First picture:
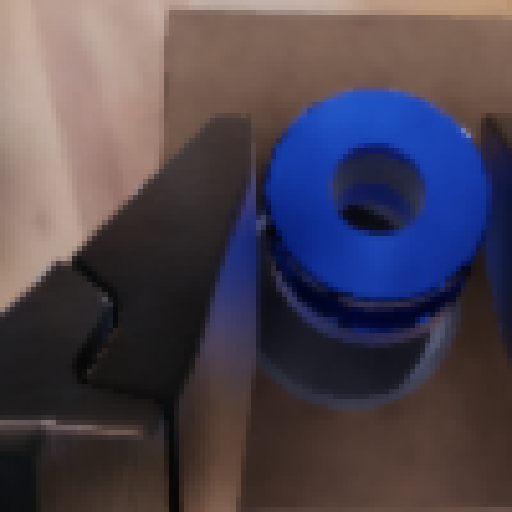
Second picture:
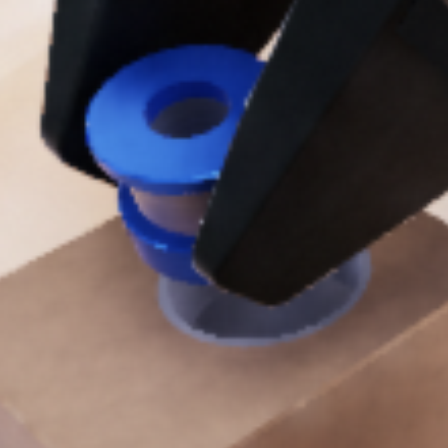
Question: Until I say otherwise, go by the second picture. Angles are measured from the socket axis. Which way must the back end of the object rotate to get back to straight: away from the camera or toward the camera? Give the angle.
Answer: Away from the camera, 7.9°
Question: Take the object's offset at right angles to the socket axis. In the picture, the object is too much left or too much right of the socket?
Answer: Too much left
